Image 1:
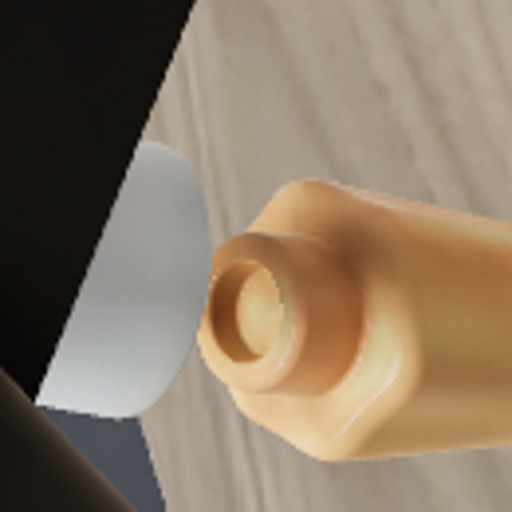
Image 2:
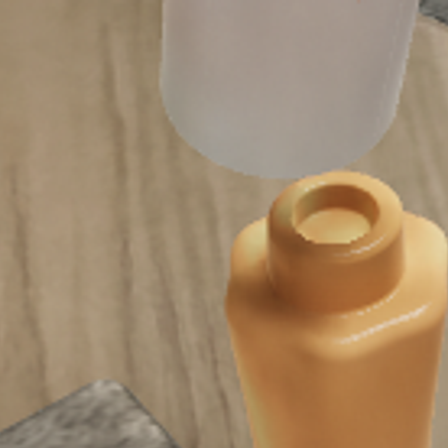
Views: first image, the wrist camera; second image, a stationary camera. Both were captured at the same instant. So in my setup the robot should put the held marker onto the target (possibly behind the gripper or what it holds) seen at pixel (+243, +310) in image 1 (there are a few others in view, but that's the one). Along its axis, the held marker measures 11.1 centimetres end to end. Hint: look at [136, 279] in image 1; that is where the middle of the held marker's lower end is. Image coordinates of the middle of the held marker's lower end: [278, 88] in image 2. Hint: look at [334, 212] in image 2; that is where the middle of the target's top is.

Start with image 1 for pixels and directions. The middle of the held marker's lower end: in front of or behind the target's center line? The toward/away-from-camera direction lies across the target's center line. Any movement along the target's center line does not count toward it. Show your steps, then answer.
Image 1: leading end at [136, 279], target at [243, 310]
Image 2: leading end at [278, 88], target at [334, 212]
Let g be the gap along the axis, d the offset away from image 1's camera, and s the offset downward in image 1
s ≈ -1.4 mm
In image 1 it looks 6.7 mm out along the axis: 0.73 g + 0.69 d = 6.7
In image 2 it looks -3.8 mm across the axis (right is positive): 0.96 d + 0.29 s = -3.8
Solving: g = 12.5 mm, d = -3.5 mm
Answer: In front
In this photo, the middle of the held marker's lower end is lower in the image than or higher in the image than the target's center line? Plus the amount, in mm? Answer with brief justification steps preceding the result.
Leading end at [136, 279], target at [243, 310]
Gap along the axis ≈ 12.5 mm
Pushed straight on, it lands at [281, 292]
Its miss has a component of 21.3 px toward the top of the picture
Scale that way ≈ 15.0 px/mm
Offset = 21.3 / 15.0 = 1.4 mm
Answer: Higher, 1.4 mm
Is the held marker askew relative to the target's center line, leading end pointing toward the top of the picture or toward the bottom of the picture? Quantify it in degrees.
Down, 6°
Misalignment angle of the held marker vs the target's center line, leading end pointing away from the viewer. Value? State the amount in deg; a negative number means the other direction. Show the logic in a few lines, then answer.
If it were straight, the held marker would be seen about 49° from end-on
It's seen about 60° from end-on
Its back end leans 60 - 49 = 11° away from the viewer, so its leading end points toward the viewer
Answer: -11
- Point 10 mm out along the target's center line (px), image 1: [129, 301]
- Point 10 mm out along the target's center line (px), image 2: [331, 109]
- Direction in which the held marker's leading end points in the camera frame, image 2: [-0.01, 0.44, 0.90]
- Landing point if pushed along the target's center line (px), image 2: [286, 218]
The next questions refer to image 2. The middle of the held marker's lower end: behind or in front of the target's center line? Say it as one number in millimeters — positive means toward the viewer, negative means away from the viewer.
0.3
